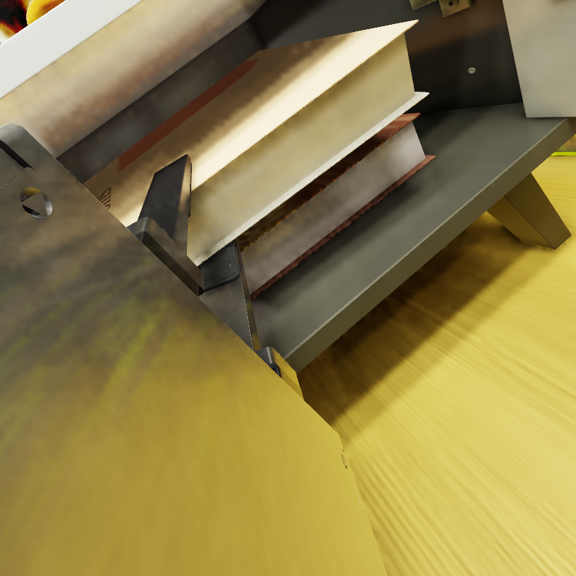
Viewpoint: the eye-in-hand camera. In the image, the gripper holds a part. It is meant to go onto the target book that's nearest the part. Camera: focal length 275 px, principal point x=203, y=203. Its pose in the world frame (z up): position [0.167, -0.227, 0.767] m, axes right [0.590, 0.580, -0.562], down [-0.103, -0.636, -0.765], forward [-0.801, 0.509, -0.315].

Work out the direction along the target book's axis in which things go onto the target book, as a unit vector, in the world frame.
[0.00, 0.00, -1.00]
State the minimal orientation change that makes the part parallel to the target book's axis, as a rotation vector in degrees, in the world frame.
[-7, -8, 0]
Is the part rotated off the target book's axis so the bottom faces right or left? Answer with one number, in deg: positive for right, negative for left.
0
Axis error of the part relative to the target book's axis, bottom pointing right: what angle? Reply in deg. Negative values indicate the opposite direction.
0
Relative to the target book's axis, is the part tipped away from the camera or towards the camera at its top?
Towards
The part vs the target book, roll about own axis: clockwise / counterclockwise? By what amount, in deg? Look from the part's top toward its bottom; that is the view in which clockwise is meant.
Clockwise, 3°
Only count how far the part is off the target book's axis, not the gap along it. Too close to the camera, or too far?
Too close.
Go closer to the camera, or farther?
Farther.
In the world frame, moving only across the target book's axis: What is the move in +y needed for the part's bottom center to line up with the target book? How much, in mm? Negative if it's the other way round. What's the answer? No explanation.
28.3
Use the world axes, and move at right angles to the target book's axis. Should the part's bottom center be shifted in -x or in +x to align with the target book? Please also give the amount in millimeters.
-x, 23.8 mm
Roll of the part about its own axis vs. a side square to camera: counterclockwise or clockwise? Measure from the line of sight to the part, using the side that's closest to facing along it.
Counterclockwise
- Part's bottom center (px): x=210, y=176
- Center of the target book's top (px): x=235, y=198
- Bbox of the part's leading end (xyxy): [86, 86, 430, 349]
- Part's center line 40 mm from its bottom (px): x=183, y=137
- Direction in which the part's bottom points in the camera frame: [0.53, 0.69, 0.49]
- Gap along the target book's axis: 42.6 mm
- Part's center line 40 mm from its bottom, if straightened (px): x=182, y=135
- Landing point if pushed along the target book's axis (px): x=237, y=214
